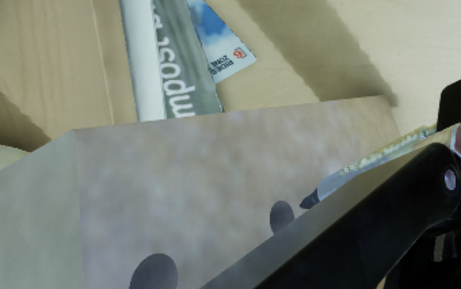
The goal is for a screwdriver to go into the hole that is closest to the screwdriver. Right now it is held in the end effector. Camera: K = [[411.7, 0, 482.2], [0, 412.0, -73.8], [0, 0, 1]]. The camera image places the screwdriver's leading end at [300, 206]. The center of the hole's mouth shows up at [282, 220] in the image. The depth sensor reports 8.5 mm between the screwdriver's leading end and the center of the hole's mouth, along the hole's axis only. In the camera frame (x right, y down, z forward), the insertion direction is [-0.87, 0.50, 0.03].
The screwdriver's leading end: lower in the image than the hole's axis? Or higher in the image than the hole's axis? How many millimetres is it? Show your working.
Leading end at [300, 206], hole at [282, 220]
Gap along the axis ≈ 8.5 mm
Pushed straight in, it lands at [281, 216]
Its miss has a component of 3.6 px toward the top of the picture
Scale that way ≈ 2.88 px/mm
Offset = 3.6 / 2.88 = 1.2 mm
Final answer: 1.2 mm higher

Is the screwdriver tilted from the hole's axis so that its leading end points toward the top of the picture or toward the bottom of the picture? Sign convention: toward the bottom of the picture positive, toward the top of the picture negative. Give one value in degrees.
-1

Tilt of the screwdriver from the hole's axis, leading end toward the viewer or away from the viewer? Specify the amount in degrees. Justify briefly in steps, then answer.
If it were straight, the screwdriver would be seen about 54° from end-on
It's seen about 47° from end-on
Its tail end leans 54 - 47 = 7° toward the viewer, so its leading end points away from the viewer
Final answer: 7 deg away

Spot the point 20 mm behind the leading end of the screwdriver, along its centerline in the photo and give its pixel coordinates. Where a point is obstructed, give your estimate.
[341, 184]

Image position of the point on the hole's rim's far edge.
[293, 213]

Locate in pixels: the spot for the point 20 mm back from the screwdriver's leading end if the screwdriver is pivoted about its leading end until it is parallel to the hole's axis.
[345, 181]

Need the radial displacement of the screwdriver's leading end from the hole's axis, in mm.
1.3
